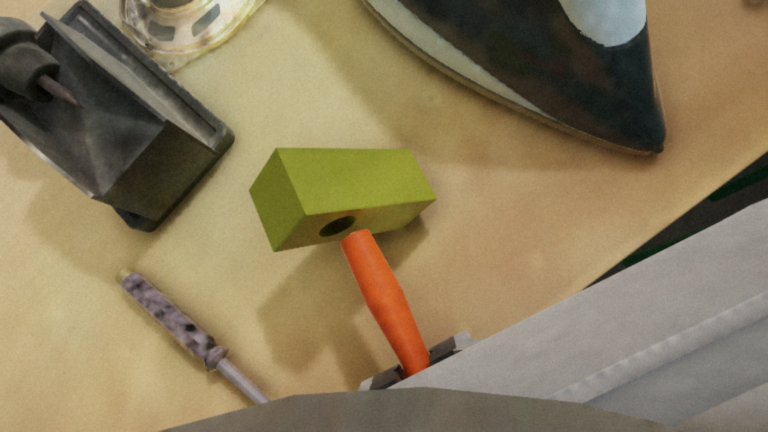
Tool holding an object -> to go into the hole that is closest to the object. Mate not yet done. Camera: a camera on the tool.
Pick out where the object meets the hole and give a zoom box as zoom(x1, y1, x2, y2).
zoom(250, 160, 460, 370)
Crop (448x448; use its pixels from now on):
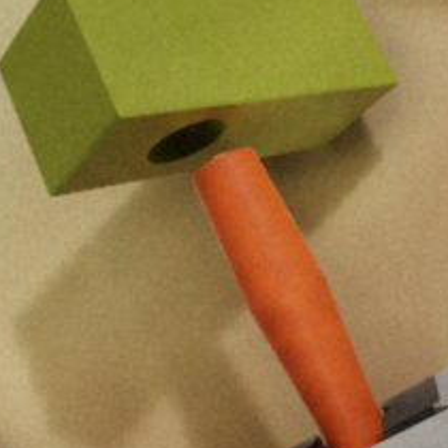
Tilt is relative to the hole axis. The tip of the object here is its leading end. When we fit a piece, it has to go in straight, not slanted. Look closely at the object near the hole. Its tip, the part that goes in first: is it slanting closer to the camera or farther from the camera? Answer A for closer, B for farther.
A
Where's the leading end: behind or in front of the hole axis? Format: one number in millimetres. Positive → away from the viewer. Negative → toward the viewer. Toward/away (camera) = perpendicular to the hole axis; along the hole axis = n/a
-0.2
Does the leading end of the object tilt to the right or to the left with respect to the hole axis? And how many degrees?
left, 1°
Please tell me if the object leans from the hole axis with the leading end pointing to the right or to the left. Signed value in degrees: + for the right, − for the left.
-1
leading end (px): (218, 154)
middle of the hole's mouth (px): (187, 141)
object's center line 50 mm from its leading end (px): (353, 425)
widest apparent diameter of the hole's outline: 87 px
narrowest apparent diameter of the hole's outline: 28 px
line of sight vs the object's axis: 76°
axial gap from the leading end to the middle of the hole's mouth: 4.6 mm
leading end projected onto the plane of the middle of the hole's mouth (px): (207, 131)
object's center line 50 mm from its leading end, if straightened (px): (348, 428)
